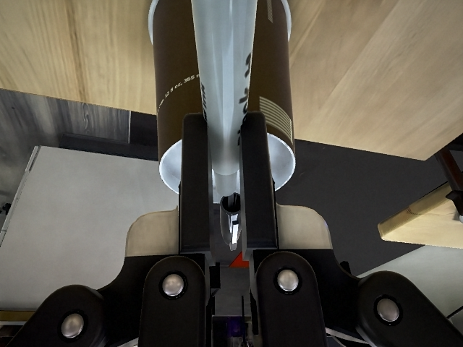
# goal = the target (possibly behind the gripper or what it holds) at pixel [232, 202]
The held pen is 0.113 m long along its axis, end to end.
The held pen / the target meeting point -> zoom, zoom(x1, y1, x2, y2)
zoom(170, 130, 280, 240)
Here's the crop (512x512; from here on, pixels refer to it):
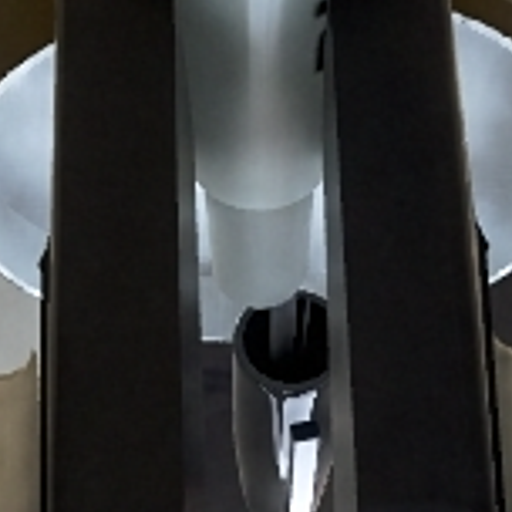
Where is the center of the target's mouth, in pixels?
[291, 338]
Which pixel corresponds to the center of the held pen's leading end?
[259, 262]
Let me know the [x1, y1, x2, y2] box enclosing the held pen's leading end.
[211, 217, 308, 309]
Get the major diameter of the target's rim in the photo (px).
98 px
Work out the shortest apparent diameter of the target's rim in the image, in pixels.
87 px
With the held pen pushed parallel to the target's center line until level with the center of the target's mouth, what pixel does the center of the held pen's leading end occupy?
[257, 360]
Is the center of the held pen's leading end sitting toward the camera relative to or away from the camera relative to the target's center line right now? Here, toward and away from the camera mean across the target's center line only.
toward
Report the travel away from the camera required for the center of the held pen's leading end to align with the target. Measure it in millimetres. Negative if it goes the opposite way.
2.7
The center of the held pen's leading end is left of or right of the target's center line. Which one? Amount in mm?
left, 3.5 mm
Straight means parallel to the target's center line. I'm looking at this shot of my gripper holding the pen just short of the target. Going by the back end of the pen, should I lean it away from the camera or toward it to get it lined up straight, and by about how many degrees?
Away from the camera, 11°
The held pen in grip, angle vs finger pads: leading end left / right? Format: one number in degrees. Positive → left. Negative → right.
0
